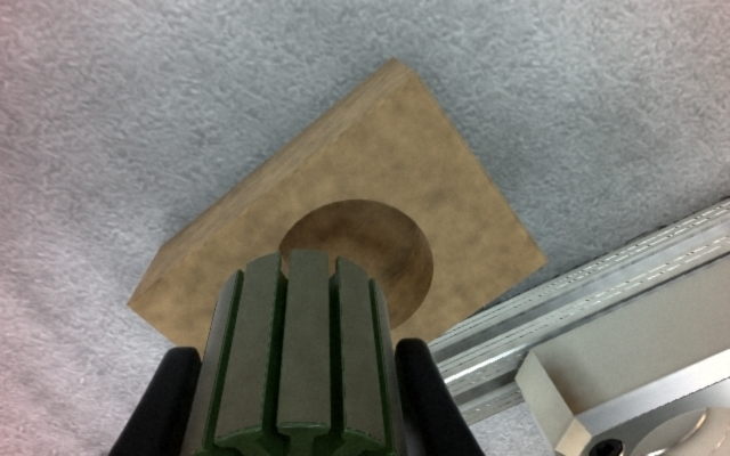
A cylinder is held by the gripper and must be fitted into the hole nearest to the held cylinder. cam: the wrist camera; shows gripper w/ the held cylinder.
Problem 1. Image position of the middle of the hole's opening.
[354, 274]

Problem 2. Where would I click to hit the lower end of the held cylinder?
[302, 314]

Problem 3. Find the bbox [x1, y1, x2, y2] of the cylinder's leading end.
[216, 248, 386, 369]

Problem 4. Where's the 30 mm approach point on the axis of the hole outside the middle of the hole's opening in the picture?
[365, 340]

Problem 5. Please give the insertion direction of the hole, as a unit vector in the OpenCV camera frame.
[-0.10, -0.41, 0.91]

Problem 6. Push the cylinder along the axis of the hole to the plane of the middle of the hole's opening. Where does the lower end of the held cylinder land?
[303, 272]

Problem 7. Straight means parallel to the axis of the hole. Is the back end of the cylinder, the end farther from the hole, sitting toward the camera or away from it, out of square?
Away from it

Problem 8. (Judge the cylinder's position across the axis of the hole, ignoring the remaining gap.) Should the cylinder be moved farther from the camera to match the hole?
Yes

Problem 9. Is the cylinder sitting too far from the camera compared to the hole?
No

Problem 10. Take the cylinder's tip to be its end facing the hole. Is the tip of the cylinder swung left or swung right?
It's swung right.

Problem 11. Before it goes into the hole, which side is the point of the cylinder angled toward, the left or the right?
It's angled toward the right.
